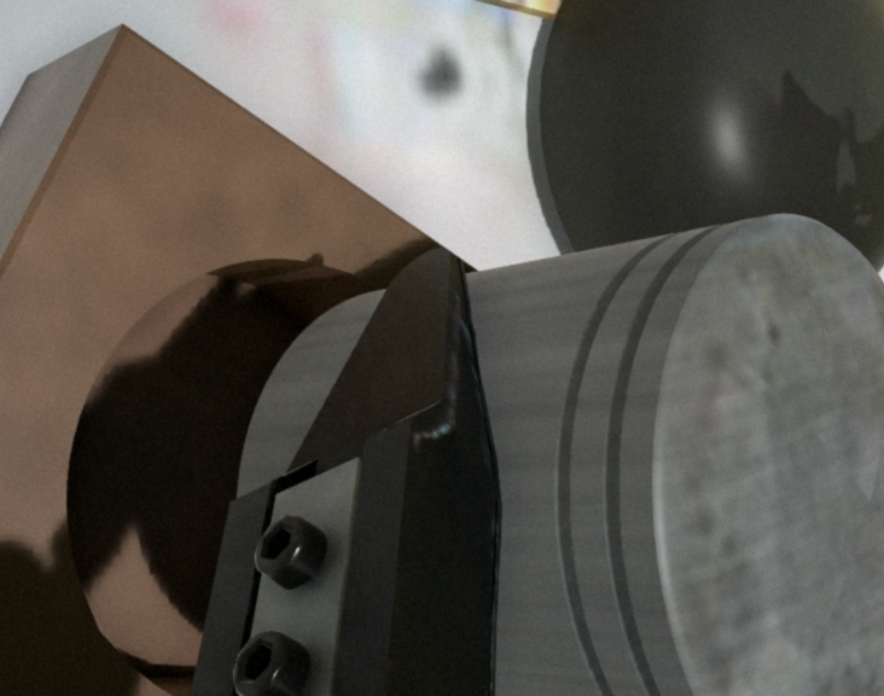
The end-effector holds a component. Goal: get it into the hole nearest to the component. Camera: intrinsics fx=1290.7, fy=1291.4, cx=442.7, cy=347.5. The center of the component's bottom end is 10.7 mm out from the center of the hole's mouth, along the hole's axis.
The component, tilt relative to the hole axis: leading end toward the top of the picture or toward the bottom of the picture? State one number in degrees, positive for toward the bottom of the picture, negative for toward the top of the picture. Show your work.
Leading end at (417, 510)
50 mm back along its center line: (789, 502)
If it were straight, that would be at (743, 553)
The difference has a component of 57.4 px toward the top of the picture
At about 10.9 px/mm, that's 57.4 / 10.9 = 5.3 mm
Its tail end leans asin(5.3 / 50) = 6° that way, so its leading end points toward the bottom of the picture
Final answer: 6
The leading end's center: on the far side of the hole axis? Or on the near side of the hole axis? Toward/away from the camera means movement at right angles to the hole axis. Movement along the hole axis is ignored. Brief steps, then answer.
Leading end at (417, 510), hole at (286, 485)
Gap along the axis ≈ 10.7 mm
Pushed straight in, it lands at (367, 503)
Its miss has a component of 82.7 px to the far side
Scale that way ≈ 6.77 px/mm
Offset = 82.7 / 6.77 = 12.2 mm
Final answer: Far side
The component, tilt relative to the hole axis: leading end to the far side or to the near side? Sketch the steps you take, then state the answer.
If it were straight, the component would be seen about 36° from end-on
It's seen about 45° from end-on
Its tail end leans 45 - 36 = 9° to the far side, so its leading end points to the near side
Final answer: Near side
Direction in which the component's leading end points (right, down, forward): [-0.72, 0.10, 0.69]
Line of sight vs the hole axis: 31°
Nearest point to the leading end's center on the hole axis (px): (333, 491)
